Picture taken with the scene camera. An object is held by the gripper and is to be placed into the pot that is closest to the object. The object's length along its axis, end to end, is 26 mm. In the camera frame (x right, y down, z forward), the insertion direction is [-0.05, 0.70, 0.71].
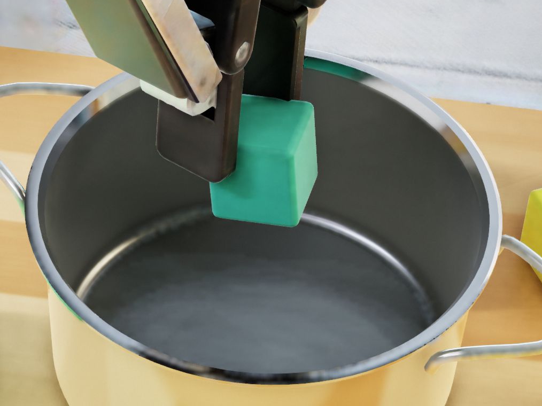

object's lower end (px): (265, 197)
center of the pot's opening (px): (264, 199)
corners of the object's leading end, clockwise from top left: (236, 164), (319, 175), (297, 231), (211, 219)
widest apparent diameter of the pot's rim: 450 px
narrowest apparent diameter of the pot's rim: 318 px
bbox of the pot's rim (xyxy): [38, 51, 487, 372]
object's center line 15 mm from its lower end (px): (262, 154)
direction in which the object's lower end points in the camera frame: [0.06, 0.77, 0.64]
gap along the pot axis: 2 mm
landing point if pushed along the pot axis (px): (265, 202)

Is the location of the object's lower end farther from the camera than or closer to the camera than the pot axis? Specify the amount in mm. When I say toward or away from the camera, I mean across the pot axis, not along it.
1 mm closer

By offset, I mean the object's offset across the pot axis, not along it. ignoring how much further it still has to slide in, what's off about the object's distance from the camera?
it's too close

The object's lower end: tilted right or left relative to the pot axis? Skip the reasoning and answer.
right

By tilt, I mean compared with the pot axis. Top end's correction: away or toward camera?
toward

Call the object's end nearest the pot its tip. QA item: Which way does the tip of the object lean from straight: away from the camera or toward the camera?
The tip leans 5° toward the camera.

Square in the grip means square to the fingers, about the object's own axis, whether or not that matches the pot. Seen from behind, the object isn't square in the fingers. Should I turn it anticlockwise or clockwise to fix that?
clockwise
